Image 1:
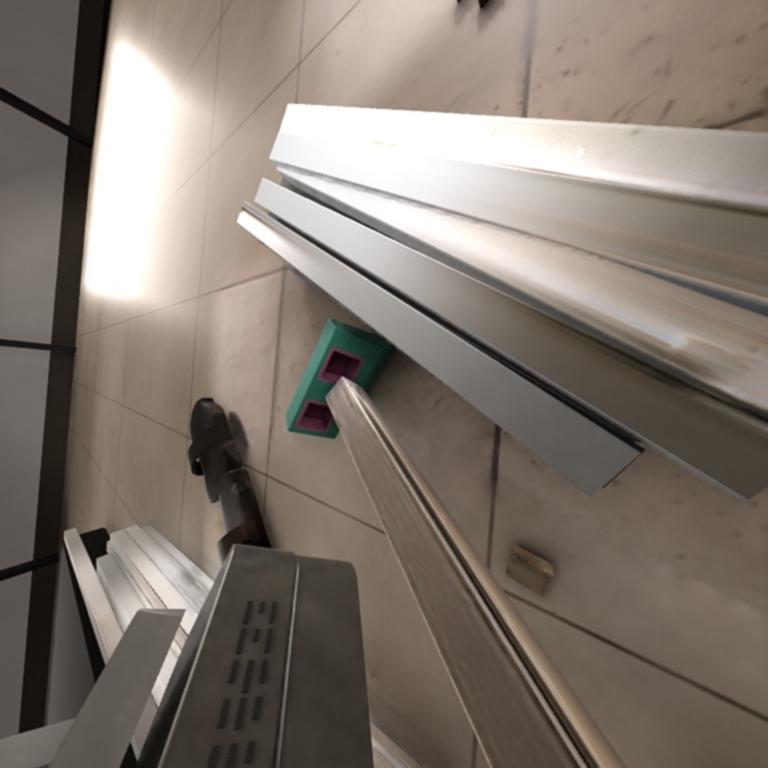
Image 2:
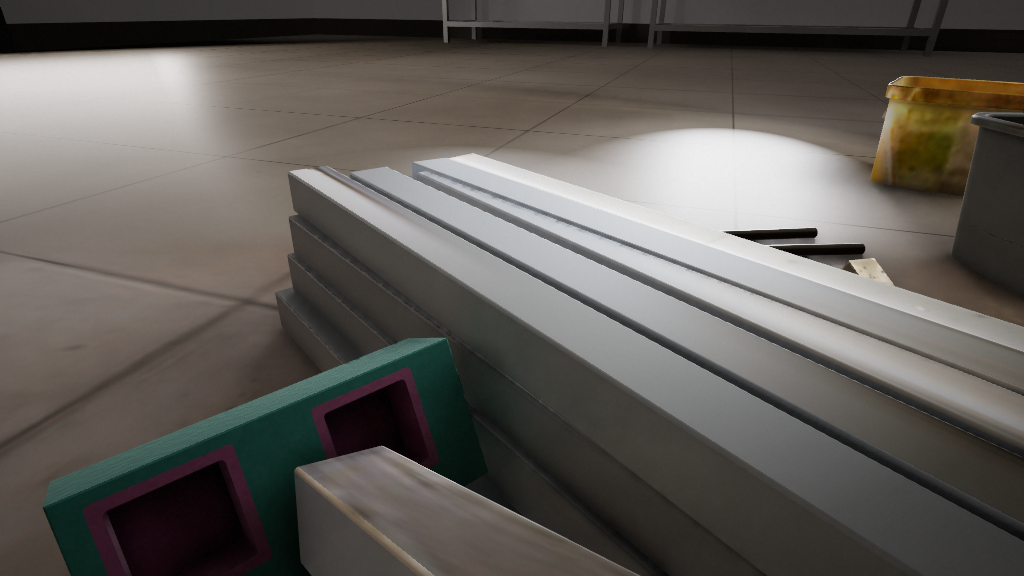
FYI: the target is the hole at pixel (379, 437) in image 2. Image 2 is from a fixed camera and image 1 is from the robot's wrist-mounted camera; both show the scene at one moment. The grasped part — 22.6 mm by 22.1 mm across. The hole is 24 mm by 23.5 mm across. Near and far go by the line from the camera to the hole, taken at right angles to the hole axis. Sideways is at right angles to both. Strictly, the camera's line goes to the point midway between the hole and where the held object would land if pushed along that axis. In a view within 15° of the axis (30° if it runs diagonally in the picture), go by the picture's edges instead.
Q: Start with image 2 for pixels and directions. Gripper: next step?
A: Swing the grasped part's back end 3 degrees up in the image and 3 degrees closer to the camera, pivoting on its leading end. Turn it 13 degrees counterclockwise, as seen from its back end. Move the grasped part 17.2 mm up in the image and 3.8 mm farther from the camera. Then slide it straight in.
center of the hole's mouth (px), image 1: [341, 368]
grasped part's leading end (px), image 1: [344, 393]
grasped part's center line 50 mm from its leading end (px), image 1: [368, 434]
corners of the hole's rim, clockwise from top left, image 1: [333, 350], [361, 360], [348, 385], [321, 377]
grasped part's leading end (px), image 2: [344, 502]
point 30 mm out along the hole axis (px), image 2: [434, 456]
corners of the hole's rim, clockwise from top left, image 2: [323, 414], [404, 378], [429, 457], [352, 501]
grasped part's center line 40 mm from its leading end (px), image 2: [425, 566]
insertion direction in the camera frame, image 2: [-0.60, 0.07, 0.80]
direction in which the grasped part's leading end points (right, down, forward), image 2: [-0.61, 0.01, 0.79]
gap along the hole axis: 7.7 mm
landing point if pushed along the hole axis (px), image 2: [333, 495]
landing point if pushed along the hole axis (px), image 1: [342, 388]

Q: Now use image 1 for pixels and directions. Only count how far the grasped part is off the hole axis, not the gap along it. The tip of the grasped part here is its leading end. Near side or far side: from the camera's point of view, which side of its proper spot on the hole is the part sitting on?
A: Far side

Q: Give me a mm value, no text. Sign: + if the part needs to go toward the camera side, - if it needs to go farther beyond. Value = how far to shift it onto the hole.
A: 16.3
